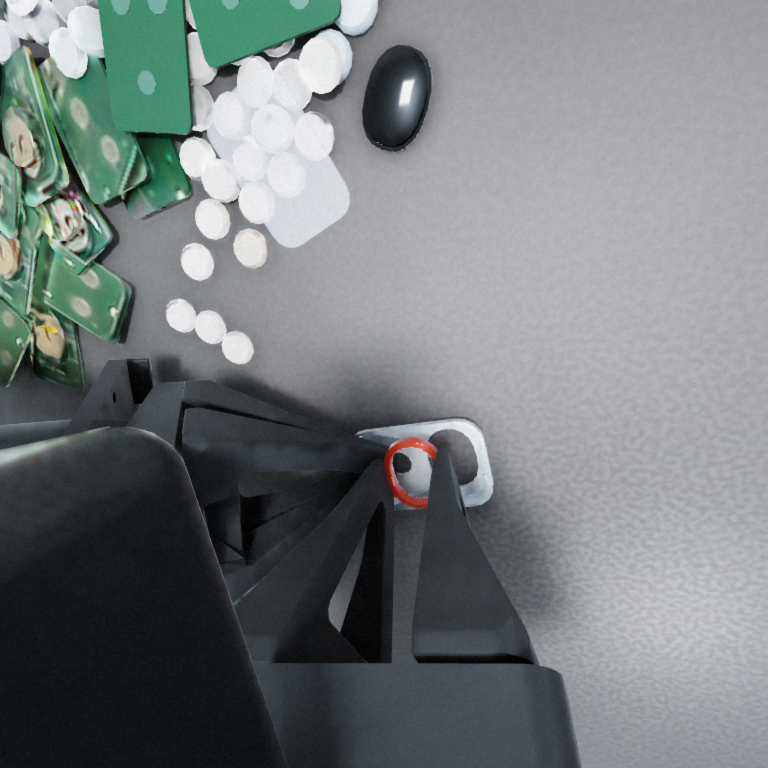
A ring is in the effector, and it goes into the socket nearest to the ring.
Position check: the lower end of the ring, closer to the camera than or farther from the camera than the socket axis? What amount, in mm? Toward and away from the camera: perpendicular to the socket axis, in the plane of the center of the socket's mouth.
2.2 mm closer

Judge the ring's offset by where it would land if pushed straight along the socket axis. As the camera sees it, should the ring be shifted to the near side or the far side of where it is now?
the far side

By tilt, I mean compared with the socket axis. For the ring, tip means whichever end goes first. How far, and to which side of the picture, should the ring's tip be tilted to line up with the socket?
3° to the right

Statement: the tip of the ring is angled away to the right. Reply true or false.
false

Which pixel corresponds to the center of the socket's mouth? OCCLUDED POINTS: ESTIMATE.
[418, 468]

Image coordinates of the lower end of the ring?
[416, 470]

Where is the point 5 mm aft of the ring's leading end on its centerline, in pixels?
[414, 478]

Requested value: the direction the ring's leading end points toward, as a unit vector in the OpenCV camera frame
[0.21, -0.36, 0.91]

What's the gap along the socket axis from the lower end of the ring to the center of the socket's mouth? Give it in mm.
4.7 mm

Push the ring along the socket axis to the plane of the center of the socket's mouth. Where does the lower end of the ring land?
[419, 463]
